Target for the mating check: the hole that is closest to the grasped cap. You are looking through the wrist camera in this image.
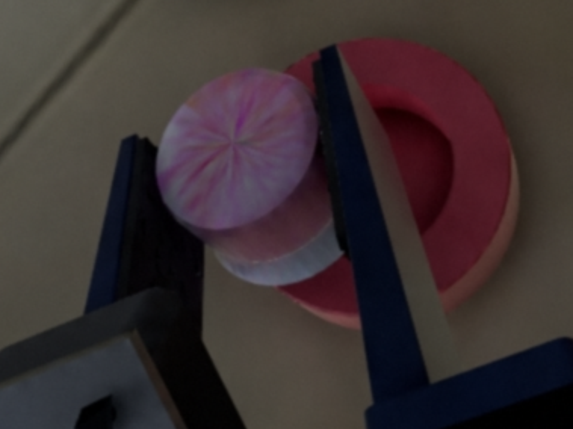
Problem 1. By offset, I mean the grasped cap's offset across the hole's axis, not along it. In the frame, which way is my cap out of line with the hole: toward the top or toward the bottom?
bottom
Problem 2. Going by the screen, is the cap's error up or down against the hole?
The error is down on the screen.
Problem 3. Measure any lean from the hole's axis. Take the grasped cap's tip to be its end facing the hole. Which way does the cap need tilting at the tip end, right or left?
Left
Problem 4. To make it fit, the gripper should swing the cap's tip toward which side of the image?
Left
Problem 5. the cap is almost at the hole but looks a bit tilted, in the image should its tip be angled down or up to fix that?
its tip should be angled up.
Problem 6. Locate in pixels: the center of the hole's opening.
[362, 167]
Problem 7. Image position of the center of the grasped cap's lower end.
[285, 196]
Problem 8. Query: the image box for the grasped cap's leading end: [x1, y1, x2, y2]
[204, 116, 372, 285]
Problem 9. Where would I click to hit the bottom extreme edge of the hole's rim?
[365, 258]
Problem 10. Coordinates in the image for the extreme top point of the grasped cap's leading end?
[290, 116]
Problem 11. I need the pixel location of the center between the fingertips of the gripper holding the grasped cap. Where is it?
[255, 142]
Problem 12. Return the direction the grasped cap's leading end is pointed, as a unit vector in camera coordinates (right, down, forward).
[0.41, 0.53, 0.75]
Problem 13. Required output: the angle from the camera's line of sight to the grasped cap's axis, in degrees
35°
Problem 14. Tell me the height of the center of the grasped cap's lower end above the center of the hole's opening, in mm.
17 mm
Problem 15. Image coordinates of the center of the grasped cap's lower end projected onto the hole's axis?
[343, 142]
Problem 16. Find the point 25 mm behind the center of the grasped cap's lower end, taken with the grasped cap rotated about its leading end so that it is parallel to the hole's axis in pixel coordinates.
[246, 158]
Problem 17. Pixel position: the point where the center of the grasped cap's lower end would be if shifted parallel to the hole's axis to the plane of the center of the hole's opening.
[308, 218]
